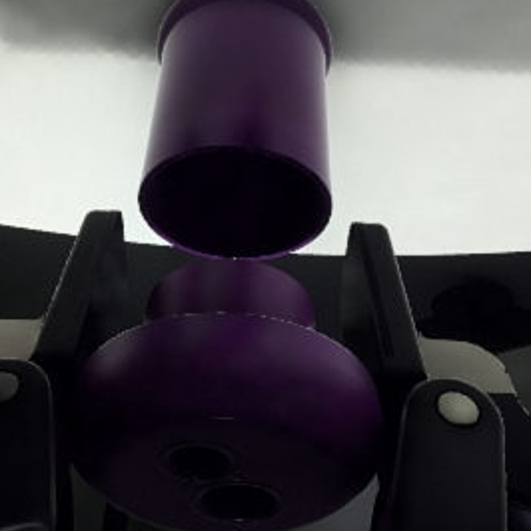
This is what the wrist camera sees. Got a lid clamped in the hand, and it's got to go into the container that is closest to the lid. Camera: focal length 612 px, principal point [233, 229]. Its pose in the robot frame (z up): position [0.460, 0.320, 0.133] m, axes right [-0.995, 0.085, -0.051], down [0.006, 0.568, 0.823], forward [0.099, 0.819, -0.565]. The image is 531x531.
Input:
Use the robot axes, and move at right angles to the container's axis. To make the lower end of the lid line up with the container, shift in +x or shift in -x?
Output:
+x
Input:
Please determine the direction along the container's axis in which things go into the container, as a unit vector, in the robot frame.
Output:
[0.00, 0.00, -1.00]
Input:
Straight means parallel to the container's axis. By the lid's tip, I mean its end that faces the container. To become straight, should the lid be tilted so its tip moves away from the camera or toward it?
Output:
It should be tilted so its tip moves toward the camera.
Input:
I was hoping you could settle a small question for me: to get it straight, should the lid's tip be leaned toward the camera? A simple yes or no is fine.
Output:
Yes
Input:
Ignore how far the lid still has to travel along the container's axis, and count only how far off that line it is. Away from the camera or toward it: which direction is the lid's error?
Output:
Toward the camera.
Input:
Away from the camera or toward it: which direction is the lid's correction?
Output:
Away from the camera.
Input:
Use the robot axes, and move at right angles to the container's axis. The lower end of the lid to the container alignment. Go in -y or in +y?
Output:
+y
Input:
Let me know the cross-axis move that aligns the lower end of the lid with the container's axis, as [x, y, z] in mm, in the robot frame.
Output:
[1.8, 12.3, 0.0]
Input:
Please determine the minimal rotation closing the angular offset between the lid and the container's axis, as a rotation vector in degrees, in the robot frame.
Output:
[-13, 2, 0]
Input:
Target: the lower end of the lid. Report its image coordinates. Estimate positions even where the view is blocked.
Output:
[229, 317]
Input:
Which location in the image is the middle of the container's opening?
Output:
[234, 210]
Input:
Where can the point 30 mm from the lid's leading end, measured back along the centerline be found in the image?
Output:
[222, 486]
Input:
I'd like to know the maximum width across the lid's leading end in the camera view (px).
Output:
167 px
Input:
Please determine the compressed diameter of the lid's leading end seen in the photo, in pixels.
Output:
107 px
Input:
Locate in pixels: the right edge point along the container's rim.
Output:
[324, 216]
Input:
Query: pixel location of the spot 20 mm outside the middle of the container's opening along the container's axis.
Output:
[229, 290]
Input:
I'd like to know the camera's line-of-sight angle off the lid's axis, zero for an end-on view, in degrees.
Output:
51 degrees
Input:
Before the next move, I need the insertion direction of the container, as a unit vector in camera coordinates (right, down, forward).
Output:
[0.05, -0.82, 0.57]
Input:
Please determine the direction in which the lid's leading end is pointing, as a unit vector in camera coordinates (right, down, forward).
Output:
[0.03, -0.68, 0.74]
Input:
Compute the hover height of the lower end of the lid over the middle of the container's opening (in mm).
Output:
32.0 mm
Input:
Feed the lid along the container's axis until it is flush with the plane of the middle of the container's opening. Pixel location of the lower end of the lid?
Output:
[238, 175]
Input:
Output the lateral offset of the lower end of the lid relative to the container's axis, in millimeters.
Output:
12.4 mm
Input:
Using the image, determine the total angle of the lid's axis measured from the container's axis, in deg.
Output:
13 degrees
